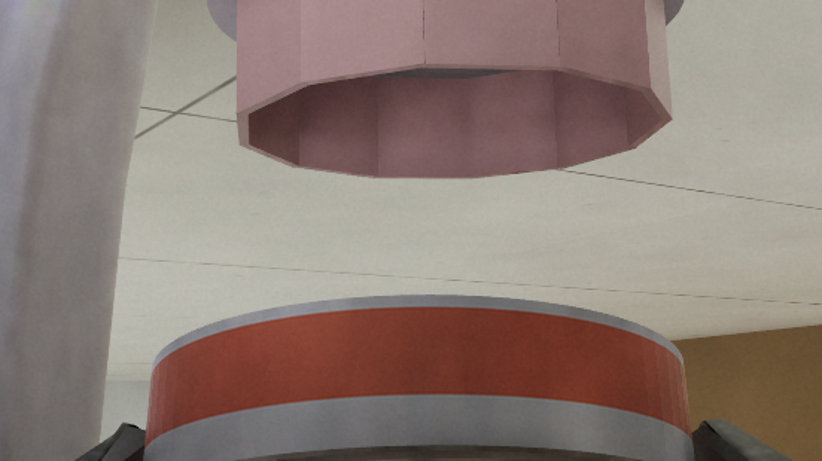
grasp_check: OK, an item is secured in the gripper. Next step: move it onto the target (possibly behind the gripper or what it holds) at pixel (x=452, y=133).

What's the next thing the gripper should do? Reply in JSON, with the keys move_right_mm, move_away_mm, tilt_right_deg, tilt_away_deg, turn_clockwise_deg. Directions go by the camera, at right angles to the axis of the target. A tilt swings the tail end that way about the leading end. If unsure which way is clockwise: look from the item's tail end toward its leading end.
{"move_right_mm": 5.3, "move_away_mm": 4.6, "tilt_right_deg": 0, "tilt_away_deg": 13, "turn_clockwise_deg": 0}
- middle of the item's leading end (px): (420, 381)
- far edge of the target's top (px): (450, 180)
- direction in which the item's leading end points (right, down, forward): [-0.02, -0.91, 0.42]
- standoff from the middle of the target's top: 35 mm
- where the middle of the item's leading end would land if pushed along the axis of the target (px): (413, 125)
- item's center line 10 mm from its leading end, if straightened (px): (422, 460)
